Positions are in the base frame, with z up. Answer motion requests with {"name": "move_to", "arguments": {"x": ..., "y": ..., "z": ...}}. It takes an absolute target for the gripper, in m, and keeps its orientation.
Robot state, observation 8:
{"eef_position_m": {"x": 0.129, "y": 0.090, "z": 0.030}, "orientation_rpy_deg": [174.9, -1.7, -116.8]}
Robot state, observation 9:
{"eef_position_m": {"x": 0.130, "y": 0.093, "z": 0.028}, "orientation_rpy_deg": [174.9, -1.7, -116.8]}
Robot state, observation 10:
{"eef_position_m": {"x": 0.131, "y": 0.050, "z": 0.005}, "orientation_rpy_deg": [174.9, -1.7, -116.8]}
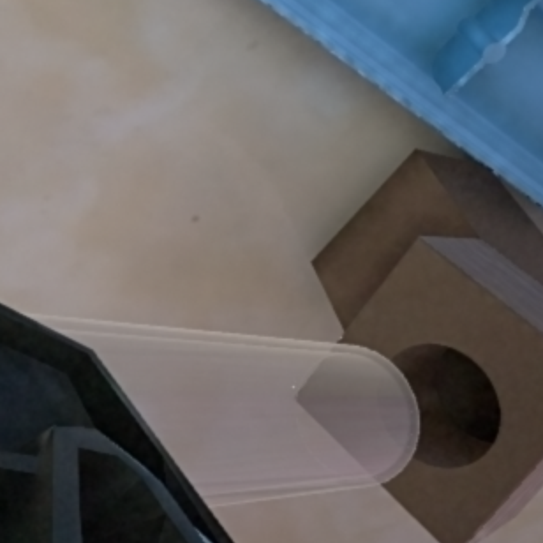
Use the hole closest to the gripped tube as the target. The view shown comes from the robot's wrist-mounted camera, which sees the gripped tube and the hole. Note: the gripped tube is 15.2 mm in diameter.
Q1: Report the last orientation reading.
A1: [174.9, -1.7, -116.8]
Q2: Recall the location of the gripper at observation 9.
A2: {"x": 0.130, "y": 0.093, "z": 0.028}
